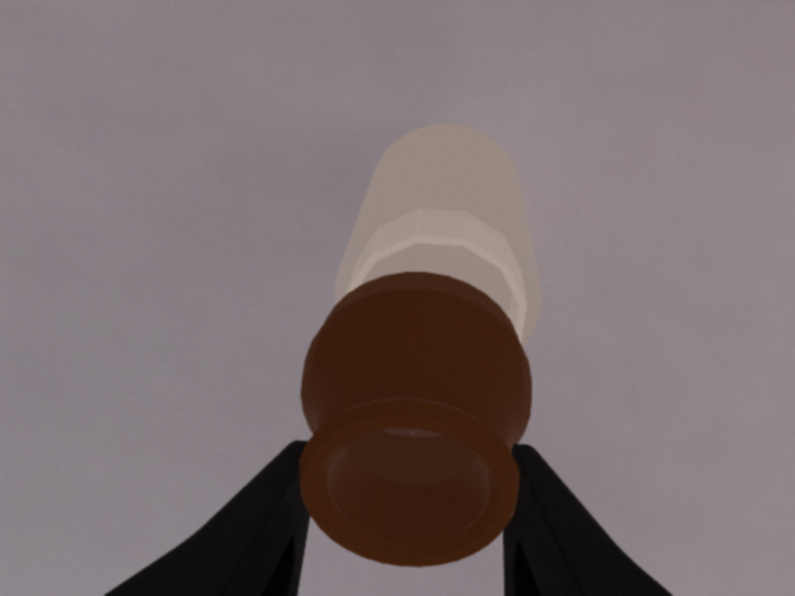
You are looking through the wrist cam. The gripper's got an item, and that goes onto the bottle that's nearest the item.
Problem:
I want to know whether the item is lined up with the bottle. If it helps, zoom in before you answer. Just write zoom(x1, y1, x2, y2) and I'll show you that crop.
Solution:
zoom(160, 110, 630, 580)
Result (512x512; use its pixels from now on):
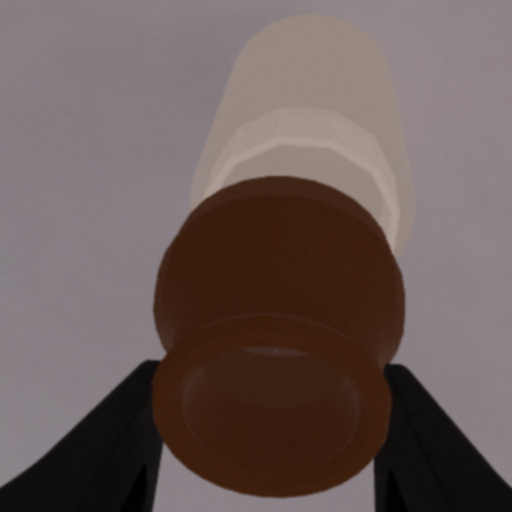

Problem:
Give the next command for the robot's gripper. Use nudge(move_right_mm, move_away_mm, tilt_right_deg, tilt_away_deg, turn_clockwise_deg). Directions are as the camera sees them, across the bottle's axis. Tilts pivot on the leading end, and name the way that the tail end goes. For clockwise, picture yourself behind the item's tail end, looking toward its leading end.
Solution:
nudge(2.4, -6.9, -1, -1, 0)
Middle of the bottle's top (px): x=299, y=226
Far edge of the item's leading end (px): x=274, y=356
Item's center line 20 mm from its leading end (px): x=275, y=351
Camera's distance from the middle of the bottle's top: 12.9 cm
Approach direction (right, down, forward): [0.09, -0.49, 0.87]
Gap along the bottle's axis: 5 mm
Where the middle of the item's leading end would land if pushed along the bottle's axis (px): x=283, y=257
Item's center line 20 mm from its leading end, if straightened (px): x=273, y=348
